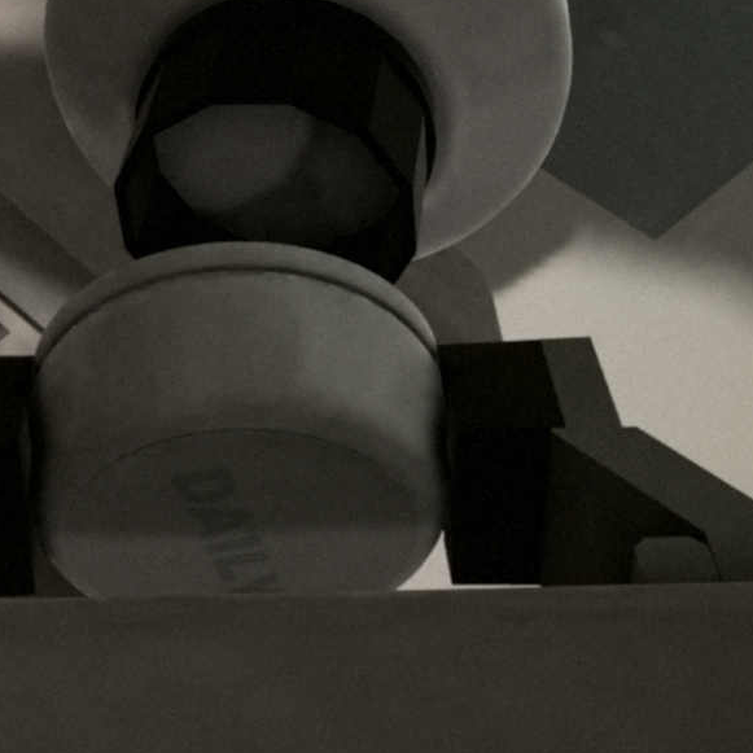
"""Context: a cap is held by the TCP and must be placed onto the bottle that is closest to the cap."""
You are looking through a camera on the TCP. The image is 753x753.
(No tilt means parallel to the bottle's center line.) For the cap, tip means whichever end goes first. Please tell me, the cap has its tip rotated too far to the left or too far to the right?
Too far to the left.

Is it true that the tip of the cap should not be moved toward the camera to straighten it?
Yes

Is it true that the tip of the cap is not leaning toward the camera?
No

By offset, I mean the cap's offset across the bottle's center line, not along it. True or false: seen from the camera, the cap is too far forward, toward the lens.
True

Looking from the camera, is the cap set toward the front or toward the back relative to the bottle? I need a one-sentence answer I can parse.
It is set toward the front.

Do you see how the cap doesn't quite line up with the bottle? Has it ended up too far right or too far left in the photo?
It's ended up too far right.

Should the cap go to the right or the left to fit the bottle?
It should go to the left.

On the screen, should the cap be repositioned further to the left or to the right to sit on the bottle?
It should be repositioned further to the left.
